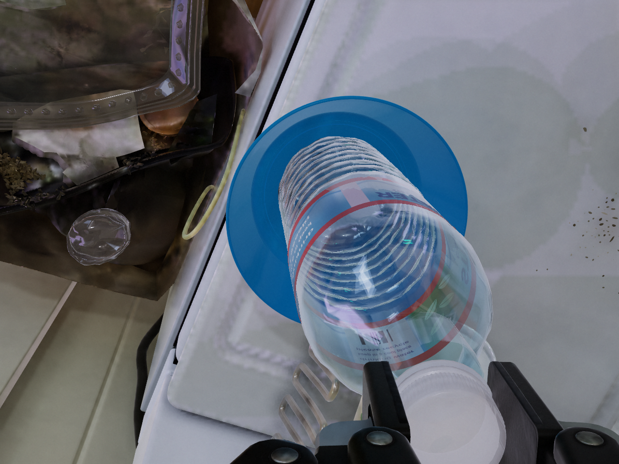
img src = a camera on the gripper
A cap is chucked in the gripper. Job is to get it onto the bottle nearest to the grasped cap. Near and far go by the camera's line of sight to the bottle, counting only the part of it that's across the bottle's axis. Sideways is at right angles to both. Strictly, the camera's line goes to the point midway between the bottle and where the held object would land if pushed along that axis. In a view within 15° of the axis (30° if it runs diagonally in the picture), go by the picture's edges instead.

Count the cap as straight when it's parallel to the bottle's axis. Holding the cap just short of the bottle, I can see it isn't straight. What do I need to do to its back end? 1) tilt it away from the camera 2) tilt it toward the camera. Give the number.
1

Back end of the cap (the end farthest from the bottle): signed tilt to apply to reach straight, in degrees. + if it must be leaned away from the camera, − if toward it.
9°

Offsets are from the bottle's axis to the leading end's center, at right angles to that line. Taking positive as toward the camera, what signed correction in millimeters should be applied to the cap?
+5.3 mm

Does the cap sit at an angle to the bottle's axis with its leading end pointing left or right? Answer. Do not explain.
Right

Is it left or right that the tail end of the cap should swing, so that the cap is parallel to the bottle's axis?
Right
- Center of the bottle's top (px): (437, 382)
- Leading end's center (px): (438, 411)
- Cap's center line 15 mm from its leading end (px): (450, 442)
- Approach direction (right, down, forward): [-0.11, -0.31, 0.94]
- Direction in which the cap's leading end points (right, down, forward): [0.01, -0.21, 0.98]
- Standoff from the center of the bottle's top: 3.3 mm
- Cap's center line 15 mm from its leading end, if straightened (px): (457, 447)
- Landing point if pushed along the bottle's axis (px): (434, 403)
